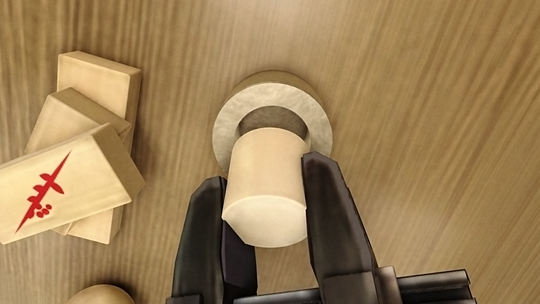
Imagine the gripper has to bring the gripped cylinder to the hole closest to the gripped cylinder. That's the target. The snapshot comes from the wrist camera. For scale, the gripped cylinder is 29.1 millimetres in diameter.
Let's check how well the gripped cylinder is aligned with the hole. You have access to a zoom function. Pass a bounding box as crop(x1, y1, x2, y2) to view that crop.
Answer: crop(160, 60, 370, 270)
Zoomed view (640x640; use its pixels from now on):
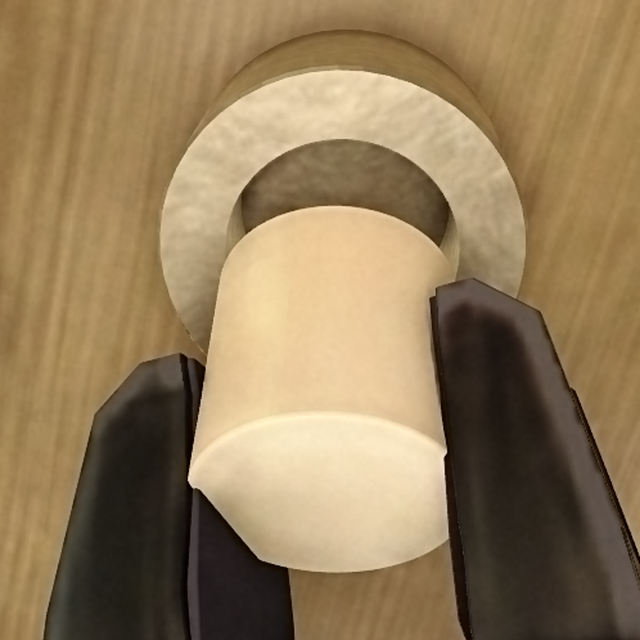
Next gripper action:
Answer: Swing the gripped cylinder's back end 22 degrees nearer to the camera, pivoting on its leading end. Move the gripped cylinder 2.2 mm nearer to the camera. Then slide it straight in.
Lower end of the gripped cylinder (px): x=337, y=294
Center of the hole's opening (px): x=341, y=253
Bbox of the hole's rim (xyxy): [225, 139, 459, 357]
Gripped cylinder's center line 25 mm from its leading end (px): x=330, y=463
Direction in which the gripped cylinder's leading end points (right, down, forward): [0.03, -0.71, 0.71]
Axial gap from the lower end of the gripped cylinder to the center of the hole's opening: 8.3 mm
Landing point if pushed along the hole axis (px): x=339, y=268
